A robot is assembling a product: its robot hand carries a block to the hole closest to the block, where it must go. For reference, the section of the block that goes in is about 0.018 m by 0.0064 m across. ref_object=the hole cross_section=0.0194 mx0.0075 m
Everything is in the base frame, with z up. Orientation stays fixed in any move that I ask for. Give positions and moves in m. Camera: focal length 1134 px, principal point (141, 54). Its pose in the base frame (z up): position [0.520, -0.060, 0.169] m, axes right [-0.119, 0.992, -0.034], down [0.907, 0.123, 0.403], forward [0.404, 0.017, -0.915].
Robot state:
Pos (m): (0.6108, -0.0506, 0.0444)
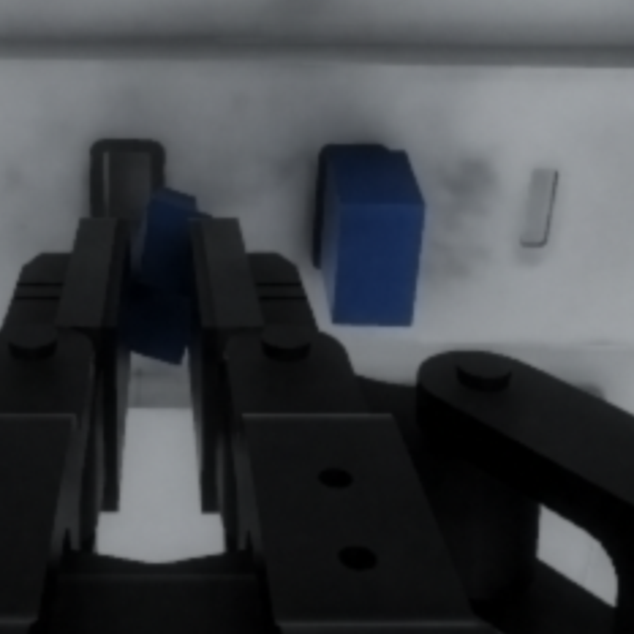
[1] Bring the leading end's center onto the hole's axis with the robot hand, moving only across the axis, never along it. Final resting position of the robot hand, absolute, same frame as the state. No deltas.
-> (0.6093, -0.0559, 0.0444)
